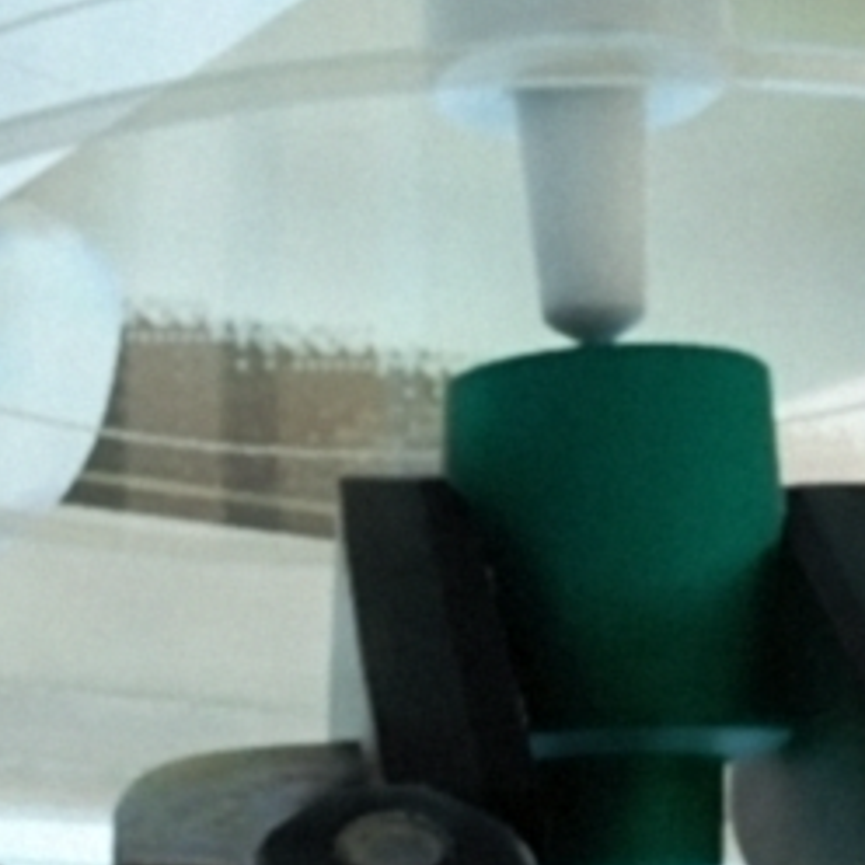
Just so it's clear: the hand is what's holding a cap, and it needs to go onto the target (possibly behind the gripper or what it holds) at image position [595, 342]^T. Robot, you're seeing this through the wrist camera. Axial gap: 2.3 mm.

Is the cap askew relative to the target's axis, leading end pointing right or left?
right
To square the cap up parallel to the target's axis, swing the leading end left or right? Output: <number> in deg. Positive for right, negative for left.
-2
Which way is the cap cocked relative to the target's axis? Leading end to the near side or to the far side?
near side
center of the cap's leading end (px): x=604, y=372
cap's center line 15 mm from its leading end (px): x=615, y=645
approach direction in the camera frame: [-0.03, -0.93, 0.37]
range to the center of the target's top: 17.3 cm
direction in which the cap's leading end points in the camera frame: [-0.01, -0.95, 0.31]
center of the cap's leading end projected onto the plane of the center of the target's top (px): x=602, y=333
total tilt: 4 degrees
